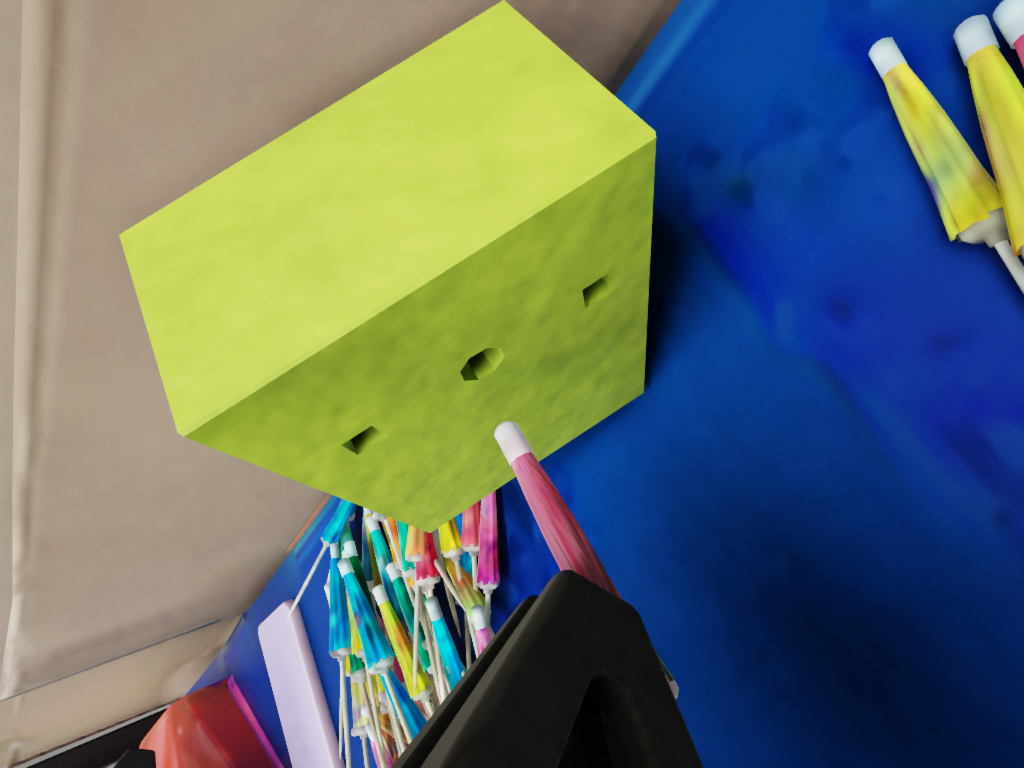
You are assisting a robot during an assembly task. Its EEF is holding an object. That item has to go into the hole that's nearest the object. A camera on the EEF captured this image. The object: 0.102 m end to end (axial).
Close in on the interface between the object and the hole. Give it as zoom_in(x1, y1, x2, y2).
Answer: zoom_in(340, 290, 590, 540)
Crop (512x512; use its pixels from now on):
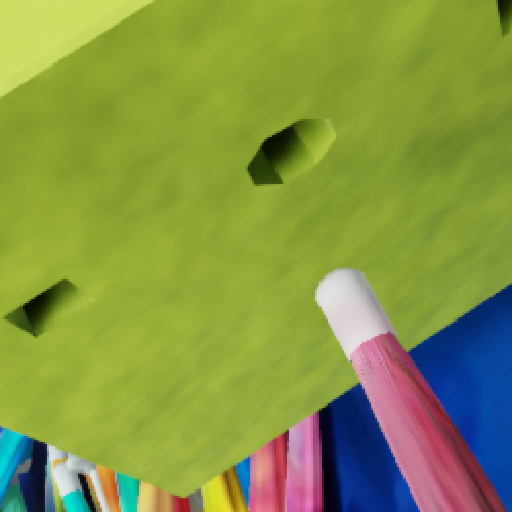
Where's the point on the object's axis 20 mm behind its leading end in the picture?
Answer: [433, 458]
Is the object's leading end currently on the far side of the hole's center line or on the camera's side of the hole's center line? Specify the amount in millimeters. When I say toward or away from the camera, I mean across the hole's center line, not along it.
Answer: far side, 7.0 mm
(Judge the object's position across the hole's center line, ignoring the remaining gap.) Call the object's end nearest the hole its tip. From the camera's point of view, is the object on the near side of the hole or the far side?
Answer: The far side.
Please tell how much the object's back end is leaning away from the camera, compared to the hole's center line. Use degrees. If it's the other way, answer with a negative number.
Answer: -3
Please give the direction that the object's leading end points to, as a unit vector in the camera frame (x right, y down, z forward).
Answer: [-0.44, -0.76, 0.48]
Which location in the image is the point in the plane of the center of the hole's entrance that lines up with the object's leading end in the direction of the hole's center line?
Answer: [284, 198]
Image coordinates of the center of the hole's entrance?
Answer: [292, 152]
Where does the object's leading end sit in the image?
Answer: [334, 277]
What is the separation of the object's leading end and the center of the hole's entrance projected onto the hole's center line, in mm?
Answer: 10.2 mm
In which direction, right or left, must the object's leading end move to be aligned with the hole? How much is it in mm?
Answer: right, 3.0 mm
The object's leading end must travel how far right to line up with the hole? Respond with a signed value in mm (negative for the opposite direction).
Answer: 3.0
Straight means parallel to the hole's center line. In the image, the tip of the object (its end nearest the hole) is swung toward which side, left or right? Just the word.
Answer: right
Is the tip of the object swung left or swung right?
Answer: It's swung right.
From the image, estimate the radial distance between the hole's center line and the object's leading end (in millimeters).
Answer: 7.6 mm
